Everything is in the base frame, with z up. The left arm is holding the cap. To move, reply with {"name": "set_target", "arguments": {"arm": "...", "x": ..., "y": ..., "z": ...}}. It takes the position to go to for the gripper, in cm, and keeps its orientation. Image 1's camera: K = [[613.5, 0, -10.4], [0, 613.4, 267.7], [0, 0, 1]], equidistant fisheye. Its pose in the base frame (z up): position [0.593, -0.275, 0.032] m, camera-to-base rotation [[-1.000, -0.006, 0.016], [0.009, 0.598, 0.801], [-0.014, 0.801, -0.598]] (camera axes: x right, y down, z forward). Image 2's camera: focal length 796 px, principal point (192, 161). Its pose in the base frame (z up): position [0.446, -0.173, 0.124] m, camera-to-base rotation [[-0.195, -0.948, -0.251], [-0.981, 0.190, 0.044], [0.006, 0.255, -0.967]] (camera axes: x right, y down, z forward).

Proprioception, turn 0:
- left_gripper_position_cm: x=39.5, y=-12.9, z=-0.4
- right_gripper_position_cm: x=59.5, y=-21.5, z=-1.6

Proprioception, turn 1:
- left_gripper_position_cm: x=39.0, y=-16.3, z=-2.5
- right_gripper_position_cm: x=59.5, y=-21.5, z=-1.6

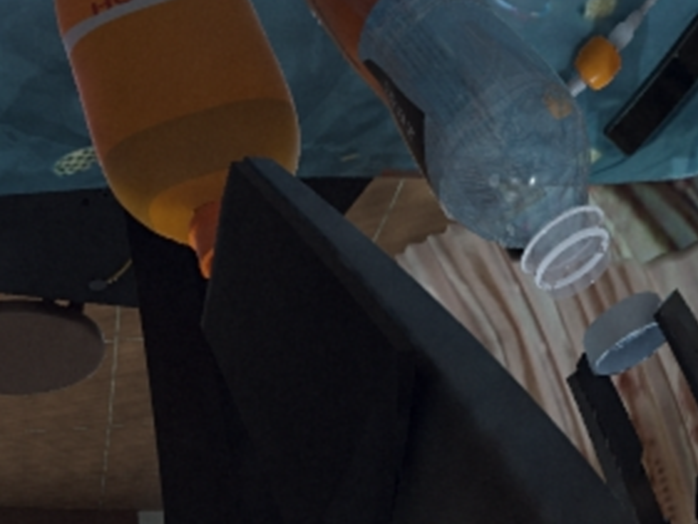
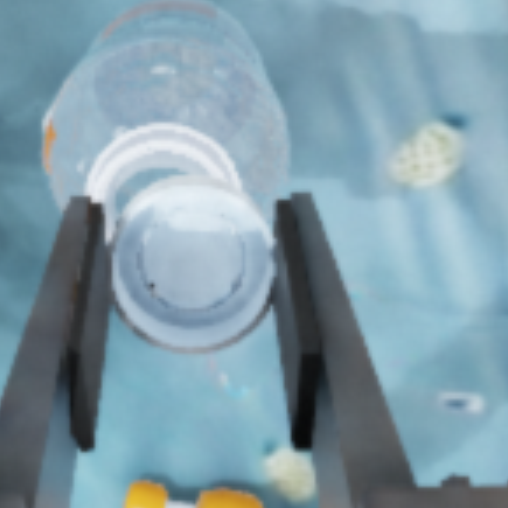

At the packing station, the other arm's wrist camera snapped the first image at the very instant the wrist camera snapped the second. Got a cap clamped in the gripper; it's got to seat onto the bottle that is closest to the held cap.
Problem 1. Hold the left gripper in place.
{"name": "set_target", "arguments": {"arm": "left", "x": 39.0, "y": -16.3, "z": -2.5}}
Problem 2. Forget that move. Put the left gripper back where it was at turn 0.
{"name": "set_target", "arguments": {"arm": "left", "x": 39.5, "y": -12.9, "z": -0.4}}
